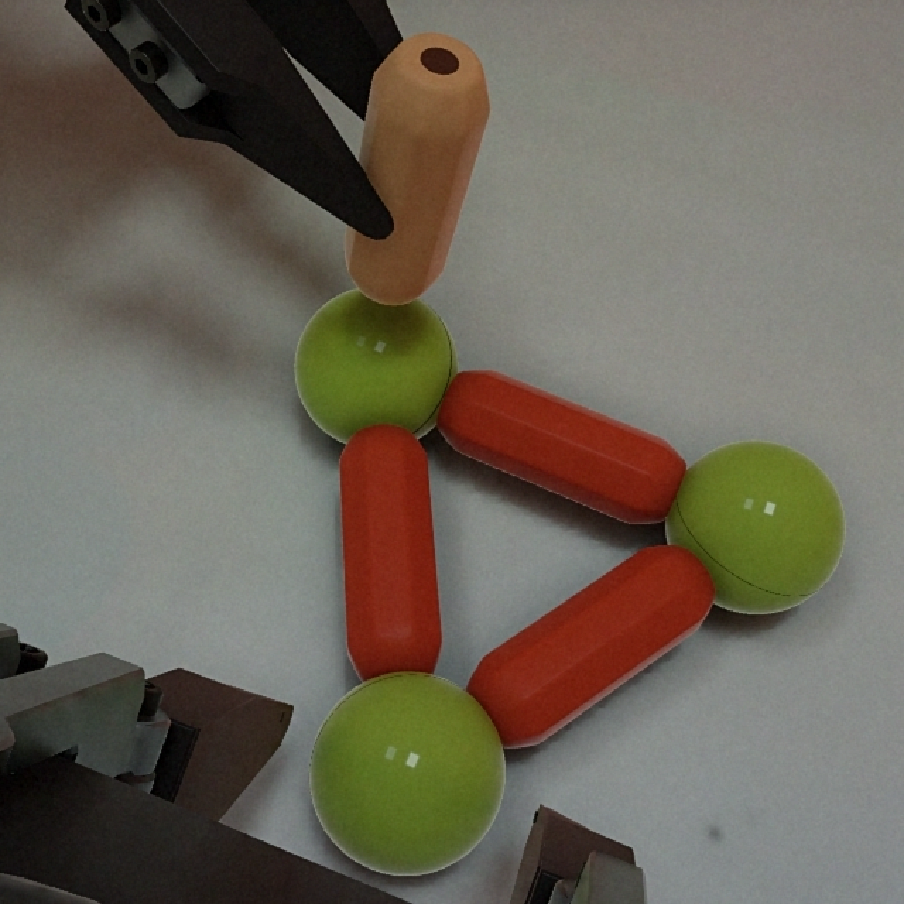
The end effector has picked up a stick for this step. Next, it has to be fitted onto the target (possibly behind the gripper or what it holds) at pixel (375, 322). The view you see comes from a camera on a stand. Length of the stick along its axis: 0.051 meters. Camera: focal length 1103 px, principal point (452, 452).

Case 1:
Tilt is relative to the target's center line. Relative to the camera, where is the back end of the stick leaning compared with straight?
Away from the camera
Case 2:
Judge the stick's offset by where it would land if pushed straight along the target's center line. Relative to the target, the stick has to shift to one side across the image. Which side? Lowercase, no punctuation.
left
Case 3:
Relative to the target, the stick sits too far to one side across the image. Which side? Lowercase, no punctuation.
right
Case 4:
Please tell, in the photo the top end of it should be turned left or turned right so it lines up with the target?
left
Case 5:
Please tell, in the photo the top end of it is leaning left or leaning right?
right
